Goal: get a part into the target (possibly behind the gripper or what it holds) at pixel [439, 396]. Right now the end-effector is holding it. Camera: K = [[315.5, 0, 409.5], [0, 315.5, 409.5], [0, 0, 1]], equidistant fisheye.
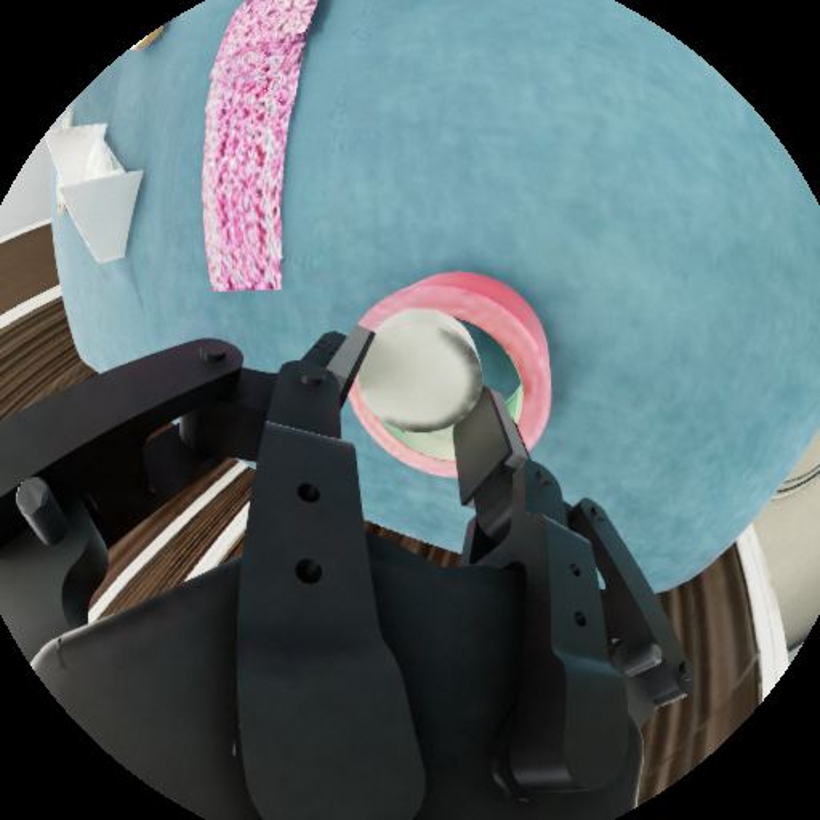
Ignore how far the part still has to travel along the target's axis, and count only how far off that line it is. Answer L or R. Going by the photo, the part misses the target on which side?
L
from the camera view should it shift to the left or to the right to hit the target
to the right
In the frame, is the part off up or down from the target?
up
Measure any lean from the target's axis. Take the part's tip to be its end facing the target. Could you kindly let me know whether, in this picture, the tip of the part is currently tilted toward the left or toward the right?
The tip is tilted toward the left.
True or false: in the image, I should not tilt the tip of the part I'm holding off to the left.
True
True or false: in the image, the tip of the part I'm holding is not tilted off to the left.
False
